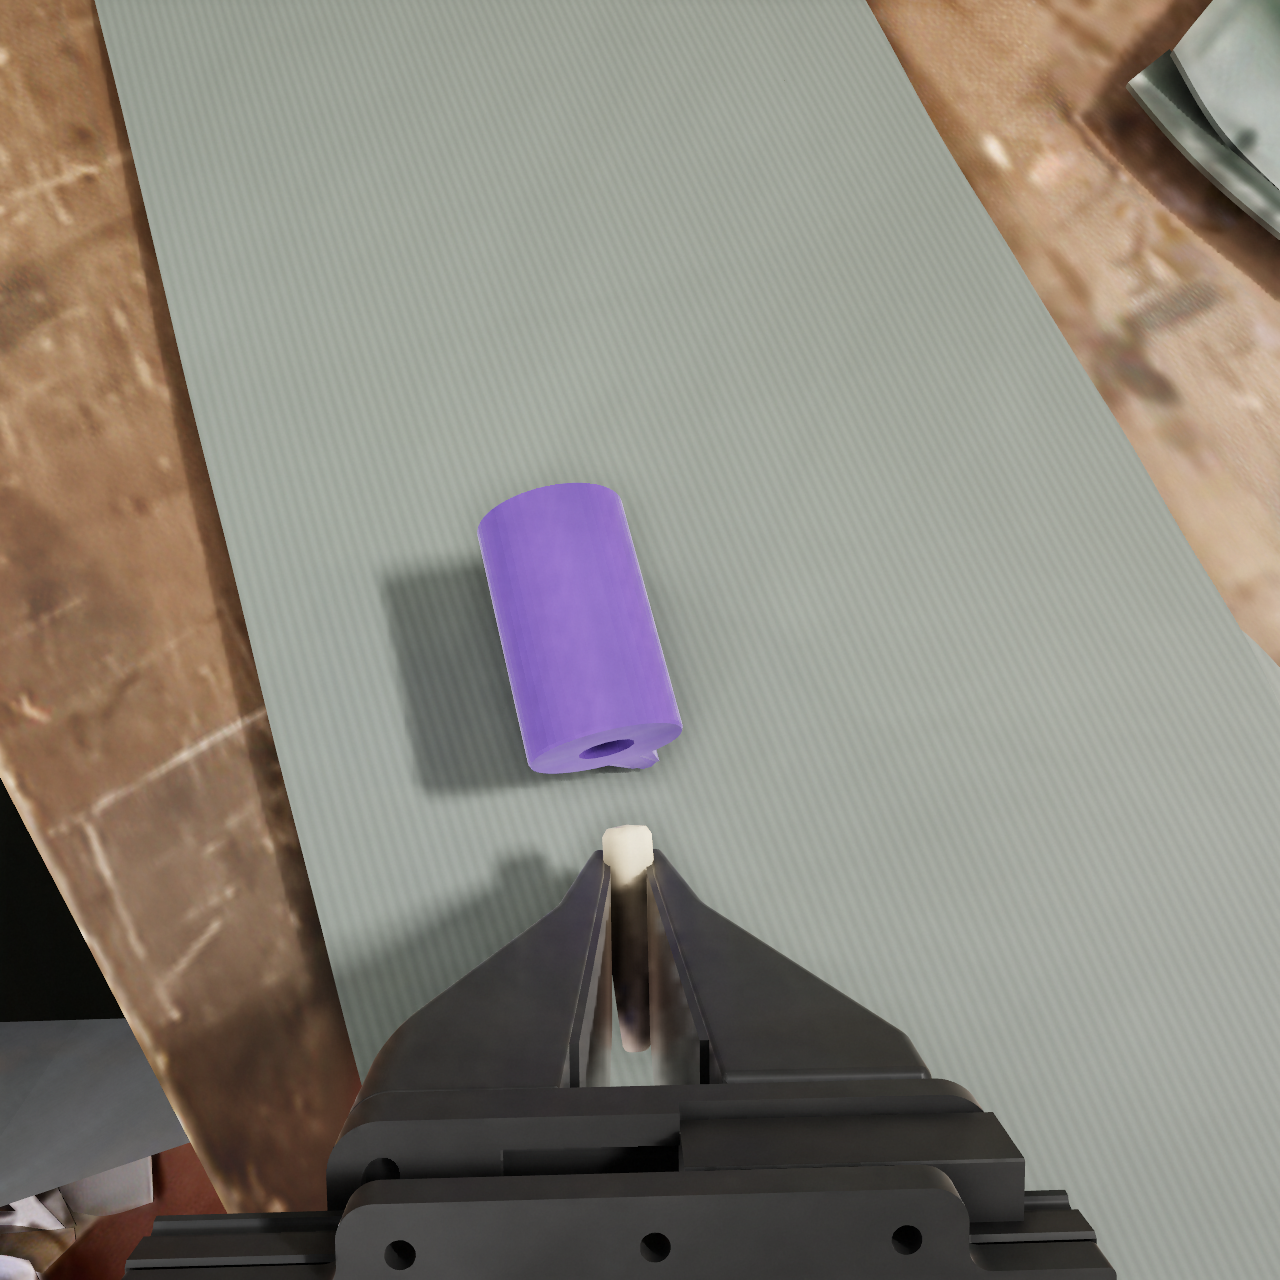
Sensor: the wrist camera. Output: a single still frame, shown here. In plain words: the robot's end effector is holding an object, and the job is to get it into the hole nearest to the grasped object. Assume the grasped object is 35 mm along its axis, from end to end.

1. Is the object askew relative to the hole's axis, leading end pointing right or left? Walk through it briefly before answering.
Leading end at (626, 824)
30 mm back along its center line: (638, 1015)
If it were straight, that would be at (672, 1011)
The difference has a component of 33.8 px left
At about 6.37 px/mm, that's 33.8 / 6.37 = 5.3 mm
Its tail end leans asin(5.3 / 30) = 10° that way, so its leading end points right
So: Right
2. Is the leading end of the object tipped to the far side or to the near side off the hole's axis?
Near side
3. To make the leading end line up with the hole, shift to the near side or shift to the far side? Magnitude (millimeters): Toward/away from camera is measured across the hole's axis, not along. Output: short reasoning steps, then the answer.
Leading end at (626, 824), hole at (606, 749)
Gap along the axis ≈ 13.2 mm
Pushed straight in, it lands at (607, 748)
Its miss has a component of 0.6 px to the near side
Scale that way ≈ 1.31 px/mm
Offset = 0.6 / 1.31 = 0.5 mm
So: 0.5 mm to the far side
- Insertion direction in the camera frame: [-0.24, -0.92, 0.31]
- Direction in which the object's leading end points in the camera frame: [-0.07, -0.97, 0.22]
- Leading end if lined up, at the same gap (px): (625, 825)
